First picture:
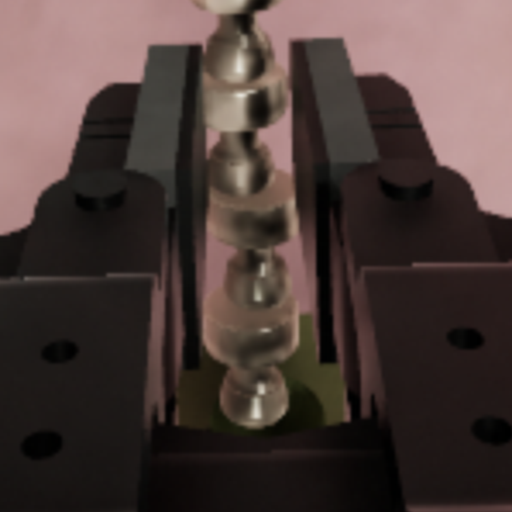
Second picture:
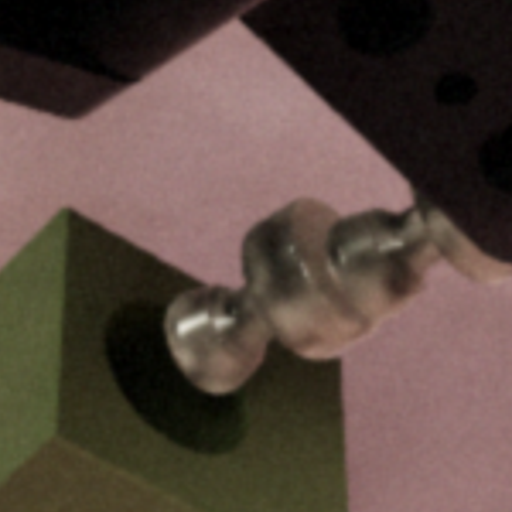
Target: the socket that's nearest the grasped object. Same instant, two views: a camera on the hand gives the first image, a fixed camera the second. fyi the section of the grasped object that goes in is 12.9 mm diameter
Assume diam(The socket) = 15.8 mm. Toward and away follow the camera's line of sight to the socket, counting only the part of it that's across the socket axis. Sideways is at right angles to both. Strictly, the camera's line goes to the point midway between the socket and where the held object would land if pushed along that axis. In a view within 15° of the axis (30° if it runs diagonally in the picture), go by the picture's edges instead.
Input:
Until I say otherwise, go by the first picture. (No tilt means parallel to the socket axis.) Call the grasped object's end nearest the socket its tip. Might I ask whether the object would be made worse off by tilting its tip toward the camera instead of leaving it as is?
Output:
Yes

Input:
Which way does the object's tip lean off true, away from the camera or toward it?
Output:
Toward

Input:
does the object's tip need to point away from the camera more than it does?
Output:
yes

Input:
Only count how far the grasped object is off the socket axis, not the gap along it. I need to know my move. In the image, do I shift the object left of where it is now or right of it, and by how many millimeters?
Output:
Right of it, 1.8 mm

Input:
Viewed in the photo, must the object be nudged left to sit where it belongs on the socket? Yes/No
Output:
No

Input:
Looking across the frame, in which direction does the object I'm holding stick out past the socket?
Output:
To the left.
